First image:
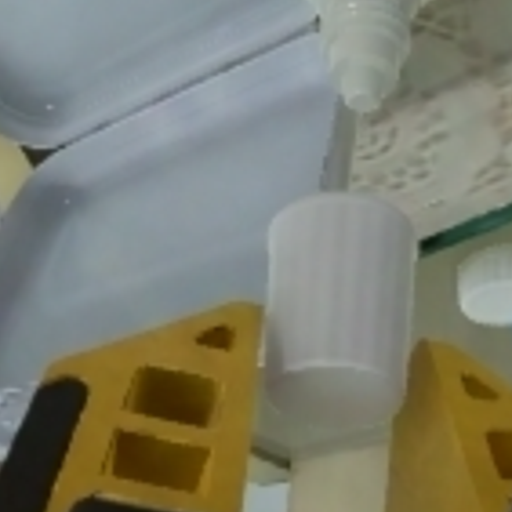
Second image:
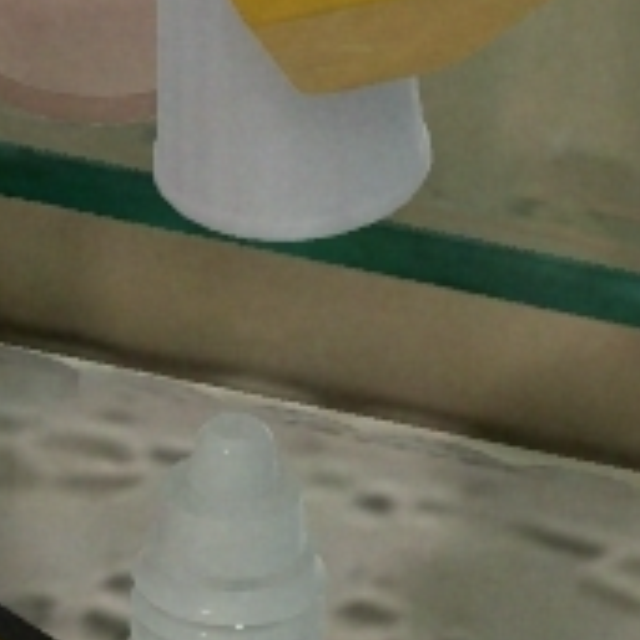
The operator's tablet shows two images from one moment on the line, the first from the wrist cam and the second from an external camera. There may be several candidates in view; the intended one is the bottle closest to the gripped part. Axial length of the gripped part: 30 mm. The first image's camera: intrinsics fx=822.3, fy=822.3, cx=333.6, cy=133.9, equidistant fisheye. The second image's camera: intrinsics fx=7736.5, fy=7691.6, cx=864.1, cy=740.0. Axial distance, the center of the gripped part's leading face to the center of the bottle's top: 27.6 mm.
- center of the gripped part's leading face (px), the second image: [292, 166]
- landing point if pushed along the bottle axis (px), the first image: [350, 116]
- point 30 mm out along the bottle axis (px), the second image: [246, 142]
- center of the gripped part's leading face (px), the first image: [343, 240]
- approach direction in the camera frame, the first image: [0.06, -0.75, 0.66]
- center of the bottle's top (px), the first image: [362, 103]
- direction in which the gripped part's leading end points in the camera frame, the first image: [0.05, -0.68, 0.73]
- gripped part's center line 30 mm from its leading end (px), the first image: [334, 401]
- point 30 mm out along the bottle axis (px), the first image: [356, 241]

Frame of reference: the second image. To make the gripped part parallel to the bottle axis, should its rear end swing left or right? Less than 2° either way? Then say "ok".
right
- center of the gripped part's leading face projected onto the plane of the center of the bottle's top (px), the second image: [282, 427]
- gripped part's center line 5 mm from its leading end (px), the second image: [289, 119]

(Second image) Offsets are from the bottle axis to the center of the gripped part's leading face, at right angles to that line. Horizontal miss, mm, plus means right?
4 mm

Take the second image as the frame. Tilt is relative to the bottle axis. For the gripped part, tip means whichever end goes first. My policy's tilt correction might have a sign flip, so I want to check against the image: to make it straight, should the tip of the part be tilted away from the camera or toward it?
The tip should be tilted toward the camera.
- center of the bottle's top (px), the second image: [235, 426]

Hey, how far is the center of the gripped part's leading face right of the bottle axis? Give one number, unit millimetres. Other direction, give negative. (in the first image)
-2

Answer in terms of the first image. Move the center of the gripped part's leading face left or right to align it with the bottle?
right
